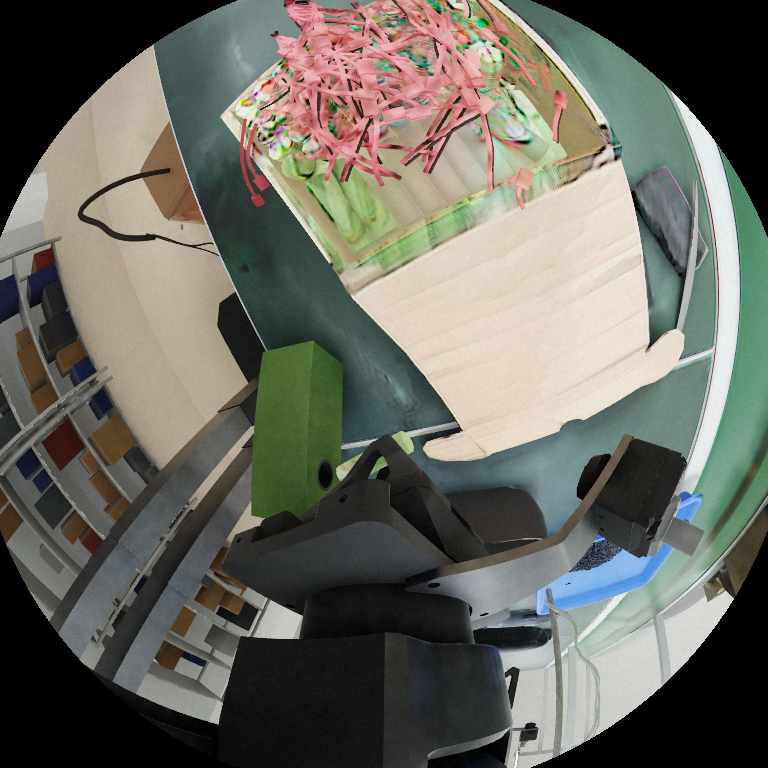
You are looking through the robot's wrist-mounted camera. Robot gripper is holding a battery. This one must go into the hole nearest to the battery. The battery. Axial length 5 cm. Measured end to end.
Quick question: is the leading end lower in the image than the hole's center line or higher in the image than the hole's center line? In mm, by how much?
lower, 0.6 mm

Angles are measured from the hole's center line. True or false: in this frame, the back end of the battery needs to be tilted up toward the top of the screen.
False

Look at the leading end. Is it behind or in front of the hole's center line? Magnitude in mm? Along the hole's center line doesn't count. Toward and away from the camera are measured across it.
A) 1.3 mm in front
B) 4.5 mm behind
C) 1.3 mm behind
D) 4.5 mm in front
B

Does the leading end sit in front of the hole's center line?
no

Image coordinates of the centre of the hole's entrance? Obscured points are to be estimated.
(325, 475)

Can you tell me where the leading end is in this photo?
(342, 476)

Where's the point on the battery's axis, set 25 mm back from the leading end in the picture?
(373, 459)

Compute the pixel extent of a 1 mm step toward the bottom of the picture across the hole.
1.5

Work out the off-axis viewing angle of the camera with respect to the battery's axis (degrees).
60°

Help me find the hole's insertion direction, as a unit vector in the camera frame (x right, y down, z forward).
[-0.95, 0.11, 0.30]

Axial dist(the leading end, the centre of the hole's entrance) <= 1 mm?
no

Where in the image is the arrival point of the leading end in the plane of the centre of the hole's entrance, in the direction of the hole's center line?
(329, 476)

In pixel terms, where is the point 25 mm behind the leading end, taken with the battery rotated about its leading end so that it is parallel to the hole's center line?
(378, 476)

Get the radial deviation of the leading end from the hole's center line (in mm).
4.6 mm
